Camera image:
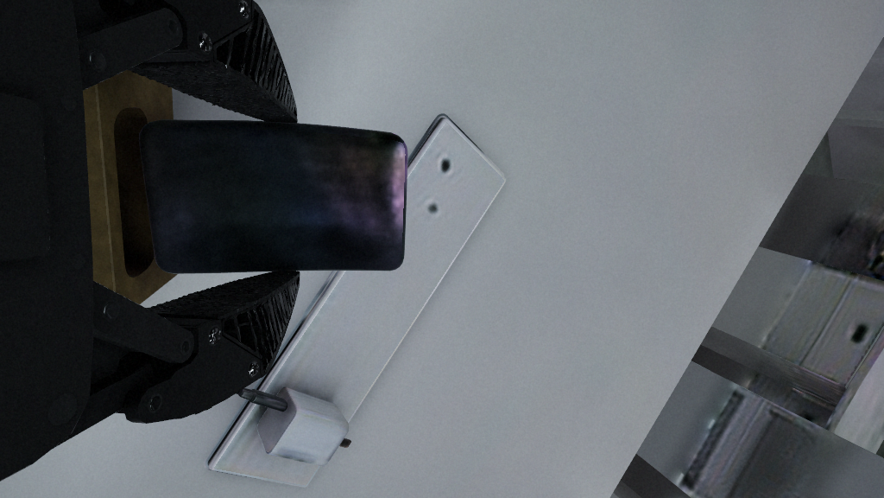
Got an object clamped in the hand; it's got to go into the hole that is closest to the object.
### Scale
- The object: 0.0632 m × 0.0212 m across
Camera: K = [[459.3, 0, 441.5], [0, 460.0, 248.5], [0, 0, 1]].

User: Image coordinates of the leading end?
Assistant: (148, 196)
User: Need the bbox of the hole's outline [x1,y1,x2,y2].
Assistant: [114, 107, 155, 276]
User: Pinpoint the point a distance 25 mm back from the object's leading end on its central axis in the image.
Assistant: (215, 197)
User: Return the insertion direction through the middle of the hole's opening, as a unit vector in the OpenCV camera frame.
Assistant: [-0.99, -0.08, -0.14]
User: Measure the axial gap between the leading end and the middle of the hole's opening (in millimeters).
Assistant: 4.5
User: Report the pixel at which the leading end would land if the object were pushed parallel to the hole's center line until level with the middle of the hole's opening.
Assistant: (136, 195)
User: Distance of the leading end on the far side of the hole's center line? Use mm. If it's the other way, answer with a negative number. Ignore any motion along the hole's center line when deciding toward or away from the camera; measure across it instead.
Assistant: 0.0
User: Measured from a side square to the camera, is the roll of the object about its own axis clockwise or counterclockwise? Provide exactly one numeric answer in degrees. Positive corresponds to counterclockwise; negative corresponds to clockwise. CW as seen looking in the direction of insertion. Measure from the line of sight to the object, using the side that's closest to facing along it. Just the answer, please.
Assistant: +10
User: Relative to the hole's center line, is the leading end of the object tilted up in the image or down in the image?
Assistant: down
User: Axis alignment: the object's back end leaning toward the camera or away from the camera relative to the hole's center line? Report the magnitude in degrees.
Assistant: 3 degrees away
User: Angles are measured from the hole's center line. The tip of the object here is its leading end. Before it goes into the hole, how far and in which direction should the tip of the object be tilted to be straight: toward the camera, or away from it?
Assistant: 3° away from the camera
